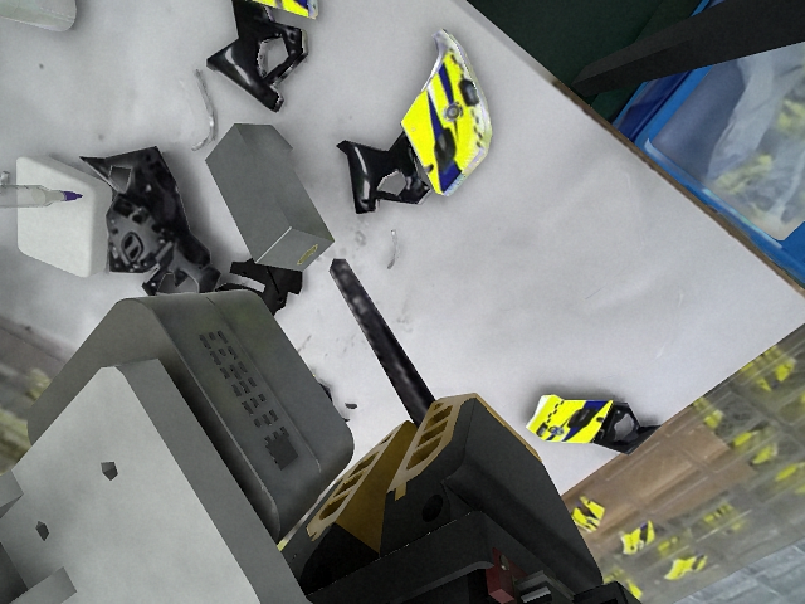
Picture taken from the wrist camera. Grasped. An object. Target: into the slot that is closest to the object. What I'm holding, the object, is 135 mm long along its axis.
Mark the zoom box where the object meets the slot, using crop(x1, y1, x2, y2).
crop(250, 180, 400, 330)
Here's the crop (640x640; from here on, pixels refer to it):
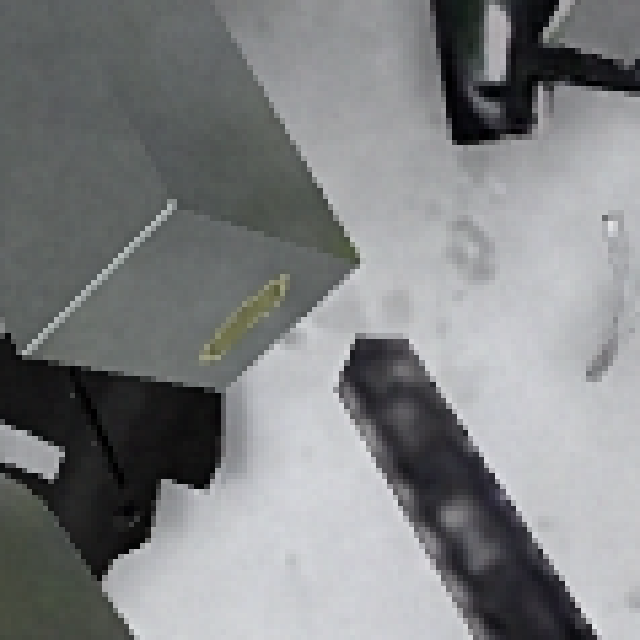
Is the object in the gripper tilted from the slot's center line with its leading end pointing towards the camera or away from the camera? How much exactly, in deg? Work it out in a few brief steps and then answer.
If it were straight, the object would be seen about 62° from end-on
It's seen about 63° from end-on
Its rear end leans 63 - 62 = 1° away from the camera, so its leading end points towards the camera
=> towards, 1 degree
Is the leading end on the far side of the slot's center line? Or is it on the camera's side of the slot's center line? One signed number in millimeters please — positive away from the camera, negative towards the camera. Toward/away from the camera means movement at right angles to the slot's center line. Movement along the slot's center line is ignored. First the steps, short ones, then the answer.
Leading end at (353, 340), slot at (244, 319)
Gap along the axis ≈ 7.9 mm
Pushed straight in, it lands at (322, 285)
Its miss has a component of 5.9 px away from the camera
Scale that way ≈ 4.48 px/mm
Offset = 5.9 / 4.48 = 1.3 mm
=> 1.3
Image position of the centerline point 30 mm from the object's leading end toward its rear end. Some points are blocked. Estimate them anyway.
(484, 555)
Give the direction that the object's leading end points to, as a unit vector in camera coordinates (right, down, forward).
[-0.52, -0.81, 0.28]
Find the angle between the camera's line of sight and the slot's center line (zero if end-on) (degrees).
60 degrees
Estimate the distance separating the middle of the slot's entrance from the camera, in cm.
19.0 cm
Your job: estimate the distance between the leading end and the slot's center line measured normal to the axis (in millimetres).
9.6 mm
